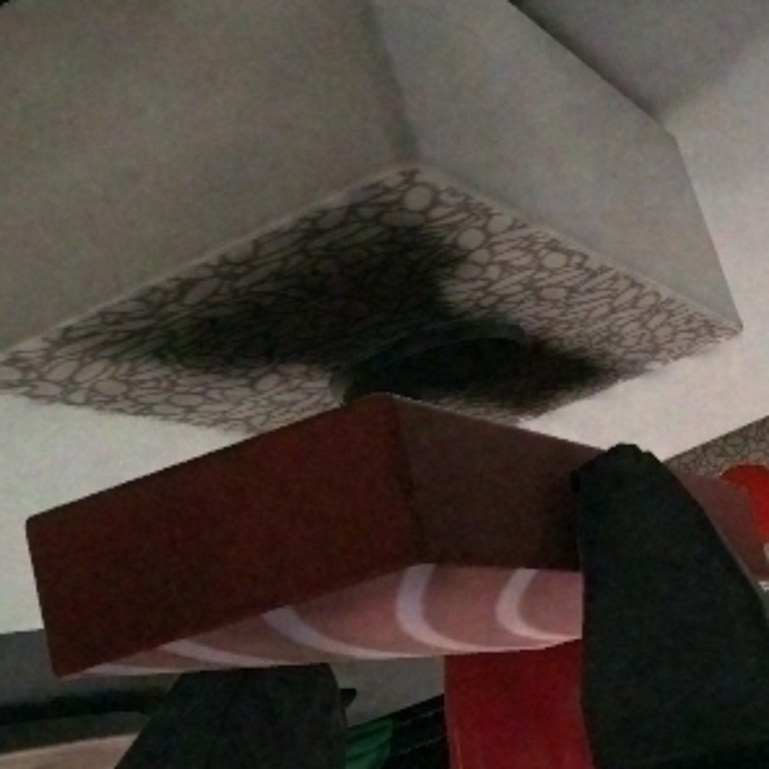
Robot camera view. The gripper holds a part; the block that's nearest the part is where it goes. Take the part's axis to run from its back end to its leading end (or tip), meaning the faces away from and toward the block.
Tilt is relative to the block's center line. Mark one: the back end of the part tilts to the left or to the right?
left
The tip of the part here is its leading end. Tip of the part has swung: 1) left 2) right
2
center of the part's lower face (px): (471, 497)
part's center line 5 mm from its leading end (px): (487, 560)
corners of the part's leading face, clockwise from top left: (8, 519), (383, 387), (748, 484), (518, 556)
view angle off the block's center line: 75°
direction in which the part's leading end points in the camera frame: [-0.25, -0.95, 0.17]
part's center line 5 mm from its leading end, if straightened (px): (491, 559)
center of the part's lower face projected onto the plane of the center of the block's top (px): (432, 374)
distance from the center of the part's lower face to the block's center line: 0.0 mm
